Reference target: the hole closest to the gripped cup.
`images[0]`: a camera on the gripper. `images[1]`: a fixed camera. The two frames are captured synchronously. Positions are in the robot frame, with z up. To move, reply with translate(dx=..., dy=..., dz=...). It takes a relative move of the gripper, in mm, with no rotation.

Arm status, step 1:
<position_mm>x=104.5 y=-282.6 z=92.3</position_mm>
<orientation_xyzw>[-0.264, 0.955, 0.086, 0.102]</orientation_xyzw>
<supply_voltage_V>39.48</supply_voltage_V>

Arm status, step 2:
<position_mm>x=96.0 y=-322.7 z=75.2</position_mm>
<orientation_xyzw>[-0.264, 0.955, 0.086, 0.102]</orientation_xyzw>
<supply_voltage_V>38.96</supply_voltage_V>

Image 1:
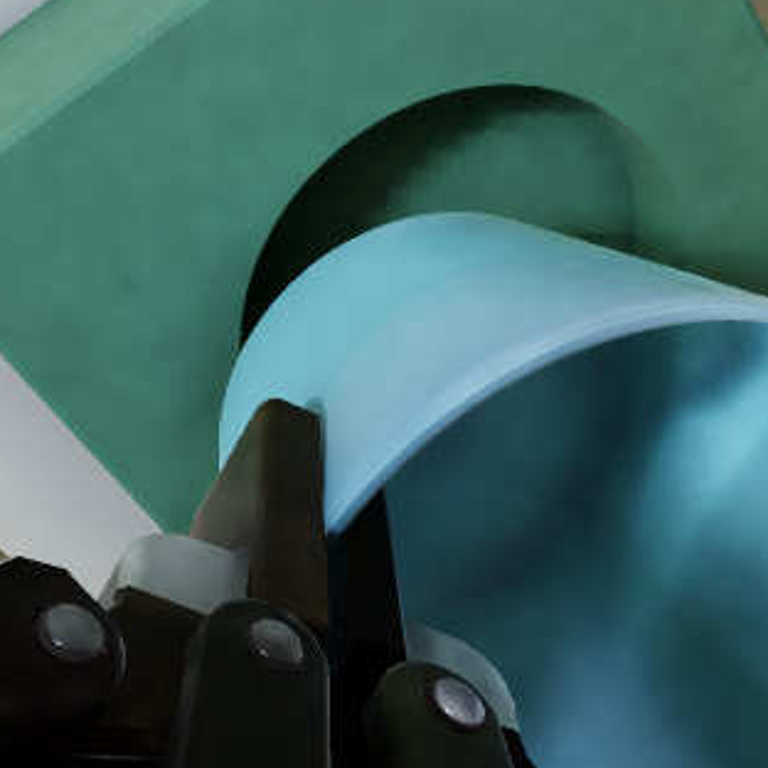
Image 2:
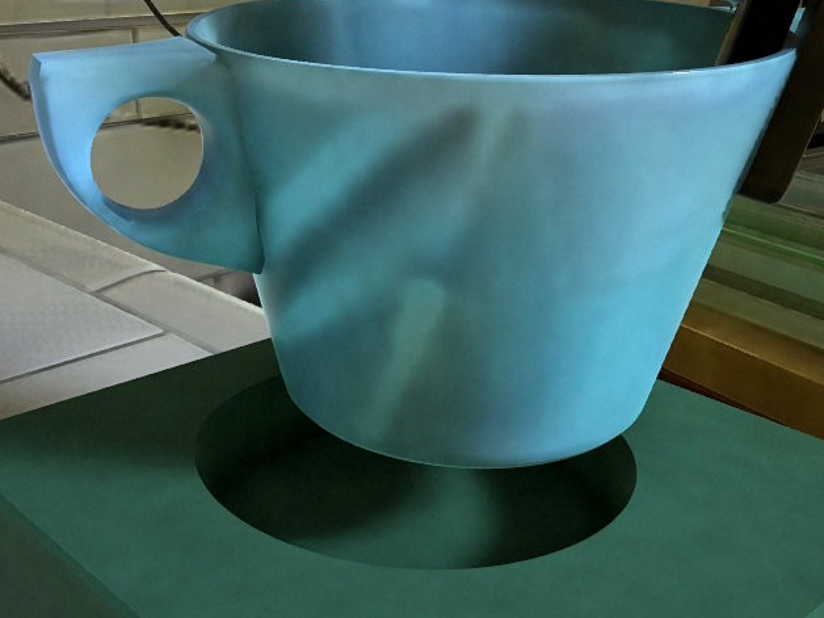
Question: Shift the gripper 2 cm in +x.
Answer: translate(dx=20.0, dy=0.0, dz=0.0)
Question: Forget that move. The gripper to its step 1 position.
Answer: translate(dx=8.5, dy=40.1, dz=17.1)
